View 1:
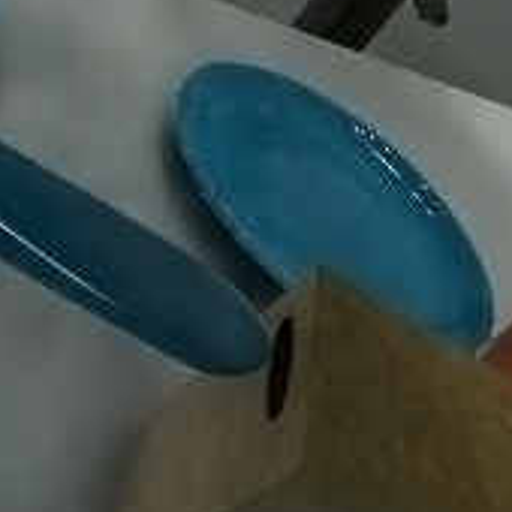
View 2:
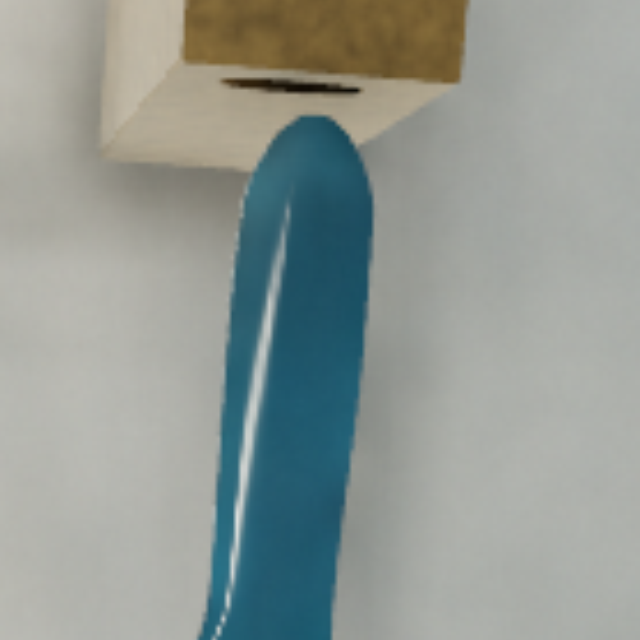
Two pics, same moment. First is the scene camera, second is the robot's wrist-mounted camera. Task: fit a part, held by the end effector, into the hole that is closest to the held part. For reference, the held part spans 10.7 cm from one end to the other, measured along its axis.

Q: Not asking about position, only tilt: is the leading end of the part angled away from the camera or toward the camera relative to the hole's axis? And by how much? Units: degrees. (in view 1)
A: 0°
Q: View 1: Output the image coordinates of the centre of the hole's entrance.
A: (280, 365)
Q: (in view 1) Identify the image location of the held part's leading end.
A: (266, 354)
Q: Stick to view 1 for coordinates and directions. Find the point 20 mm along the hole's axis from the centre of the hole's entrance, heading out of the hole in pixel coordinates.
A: (124, 274)
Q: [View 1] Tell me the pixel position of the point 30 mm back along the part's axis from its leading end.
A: (18, 207)
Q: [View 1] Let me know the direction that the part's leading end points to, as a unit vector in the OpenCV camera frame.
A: [0.84, 0.52, 0.11]
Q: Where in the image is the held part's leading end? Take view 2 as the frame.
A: (315, 117)
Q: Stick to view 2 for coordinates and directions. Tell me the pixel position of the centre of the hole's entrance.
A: (291, 86)
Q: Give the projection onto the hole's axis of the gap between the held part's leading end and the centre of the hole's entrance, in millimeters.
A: 3.2 mm
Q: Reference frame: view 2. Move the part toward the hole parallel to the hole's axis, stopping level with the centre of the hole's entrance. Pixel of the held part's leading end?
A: (318, 82)
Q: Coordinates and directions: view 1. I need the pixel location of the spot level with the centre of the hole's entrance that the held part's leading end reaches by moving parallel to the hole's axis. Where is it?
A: (292, 369)
